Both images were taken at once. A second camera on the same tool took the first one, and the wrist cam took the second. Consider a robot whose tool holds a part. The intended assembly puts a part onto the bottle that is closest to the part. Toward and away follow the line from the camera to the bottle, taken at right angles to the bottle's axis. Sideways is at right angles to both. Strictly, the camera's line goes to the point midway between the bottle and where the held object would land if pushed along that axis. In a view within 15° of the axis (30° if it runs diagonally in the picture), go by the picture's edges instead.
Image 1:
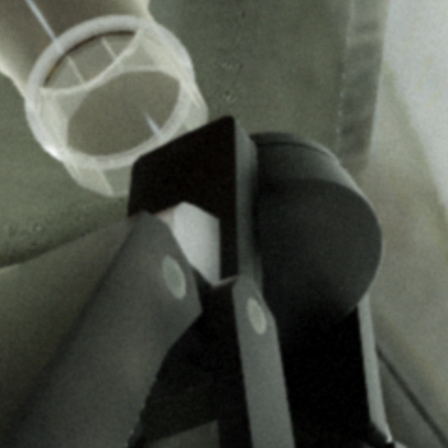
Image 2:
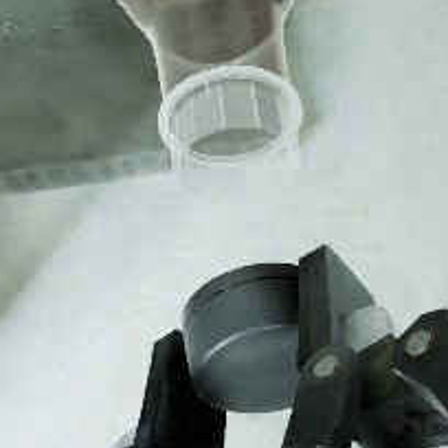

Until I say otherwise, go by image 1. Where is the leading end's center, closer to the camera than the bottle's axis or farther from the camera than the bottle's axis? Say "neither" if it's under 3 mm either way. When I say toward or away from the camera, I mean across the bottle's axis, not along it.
Farther

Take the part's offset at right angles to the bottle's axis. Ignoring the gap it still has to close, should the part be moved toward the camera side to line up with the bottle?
Yes

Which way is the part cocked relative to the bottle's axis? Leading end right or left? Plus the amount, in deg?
Right, 4 deg

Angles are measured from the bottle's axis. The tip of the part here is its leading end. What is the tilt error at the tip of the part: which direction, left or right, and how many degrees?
Right, 4°

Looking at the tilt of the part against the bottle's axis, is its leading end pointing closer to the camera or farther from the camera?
Farther

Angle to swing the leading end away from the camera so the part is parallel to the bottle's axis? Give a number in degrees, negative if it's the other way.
-6
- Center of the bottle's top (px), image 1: (136, 133)
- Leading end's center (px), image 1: (253, 218)
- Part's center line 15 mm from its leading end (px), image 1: (279, 265)
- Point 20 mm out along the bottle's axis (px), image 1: (167, 185)
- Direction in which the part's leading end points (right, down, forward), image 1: [-0.34, -0.53, 0.78]
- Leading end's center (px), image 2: (258, 312)
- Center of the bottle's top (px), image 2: (237, 167)
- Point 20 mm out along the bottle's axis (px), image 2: (246, 231)
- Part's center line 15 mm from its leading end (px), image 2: (270, 364)
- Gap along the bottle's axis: 36.6 mm
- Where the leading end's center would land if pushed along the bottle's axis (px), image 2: (241, 192)
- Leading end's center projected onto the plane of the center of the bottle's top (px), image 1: (184, 121)

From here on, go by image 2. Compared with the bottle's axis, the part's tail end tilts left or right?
Right
